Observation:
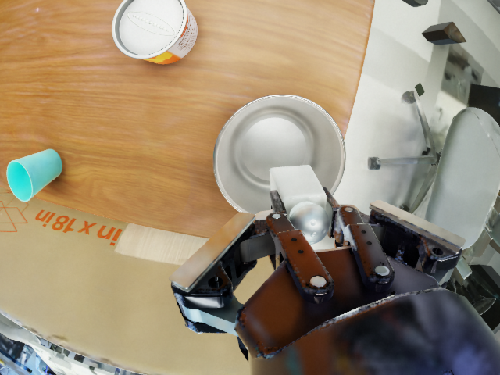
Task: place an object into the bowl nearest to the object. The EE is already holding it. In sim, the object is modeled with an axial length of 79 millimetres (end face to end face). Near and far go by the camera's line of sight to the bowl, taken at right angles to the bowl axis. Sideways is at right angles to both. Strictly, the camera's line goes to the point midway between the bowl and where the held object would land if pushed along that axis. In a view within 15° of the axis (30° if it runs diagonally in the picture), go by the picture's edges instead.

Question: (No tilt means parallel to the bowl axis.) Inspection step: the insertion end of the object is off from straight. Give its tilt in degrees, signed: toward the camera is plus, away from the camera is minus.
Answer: -2.4°

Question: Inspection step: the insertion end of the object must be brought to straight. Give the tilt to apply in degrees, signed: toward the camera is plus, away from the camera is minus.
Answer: 2.4°

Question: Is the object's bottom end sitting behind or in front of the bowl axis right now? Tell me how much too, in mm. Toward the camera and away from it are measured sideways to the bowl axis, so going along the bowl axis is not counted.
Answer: 18 mm behind

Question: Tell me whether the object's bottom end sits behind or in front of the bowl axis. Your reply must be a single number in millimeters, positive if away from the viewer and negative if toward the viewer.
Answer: +18

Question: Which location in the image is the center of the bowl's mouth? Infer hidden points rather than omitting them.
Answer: (282, 164)

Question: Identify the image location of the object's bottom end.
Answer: (290, 185)

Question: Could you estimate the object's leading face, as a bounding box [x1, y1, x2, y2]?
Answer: [269, 164, 310, 205]

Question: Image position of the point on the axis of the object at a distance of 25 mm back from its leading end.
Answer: (296, 197)

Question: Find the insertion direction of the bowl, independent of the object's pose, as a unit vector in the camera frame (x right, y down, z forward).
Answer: [-0.05, -0.39, 0.92]

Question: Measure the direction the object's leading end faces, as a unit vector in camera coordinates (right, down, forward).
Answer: [-0.01, -0.36, 0.93]

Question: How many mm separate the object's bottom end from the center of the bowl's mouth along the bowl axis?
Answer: Hard to tell from this far: probably 0 to 13 mm. A closer look would help.

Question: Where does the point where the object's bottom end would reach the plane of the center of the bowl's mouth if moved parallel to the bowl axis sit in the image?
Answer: (289, 182)

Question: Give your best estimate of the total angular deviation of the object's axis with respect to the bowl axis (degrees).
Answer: 2.5
